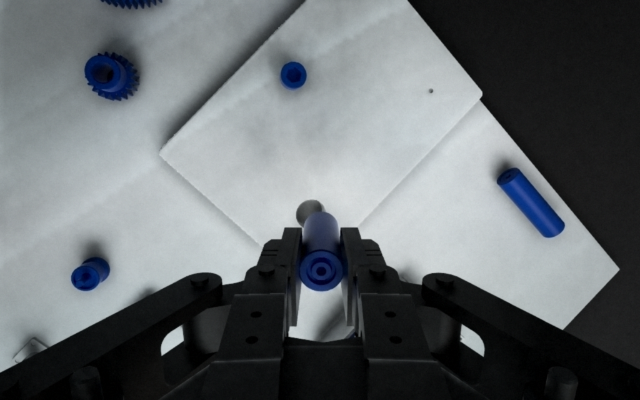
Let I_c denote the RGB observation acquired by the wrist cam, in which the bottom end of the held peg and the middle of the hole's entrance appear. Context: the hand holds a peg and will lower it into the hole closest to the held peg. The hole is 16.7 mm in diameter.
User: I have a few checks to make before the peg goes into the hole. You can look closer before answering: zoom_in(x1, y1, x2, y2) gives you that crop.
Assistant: zoom_in(270, 160, 410, 300)
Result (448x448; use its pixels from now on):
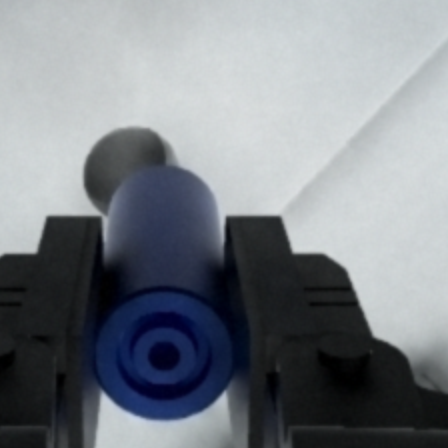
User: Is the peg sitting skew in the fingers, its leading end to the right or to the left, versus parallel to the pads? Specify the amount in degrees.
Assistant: 0 deg
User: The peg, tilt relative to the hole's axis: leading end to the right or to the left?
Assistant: right
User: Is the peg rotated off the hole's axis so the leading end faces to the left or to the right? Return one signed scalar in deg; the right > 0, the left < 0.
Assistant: +10
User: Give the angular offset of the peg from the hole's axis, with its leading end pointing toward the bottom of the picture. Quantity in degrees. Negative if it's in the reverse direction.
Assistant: -6
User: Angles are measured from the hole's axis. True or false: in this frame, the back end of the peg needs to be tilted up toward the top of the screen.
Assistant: True
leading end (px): [163, 217]
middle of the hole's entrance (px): [132, 174]
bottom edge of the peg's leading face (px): [163, 268]
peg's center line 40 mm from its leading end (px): [163, 325]
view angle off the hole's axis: 14 deg
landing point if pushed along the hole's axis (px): [129, 175]
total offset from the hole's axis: 0.5 mm
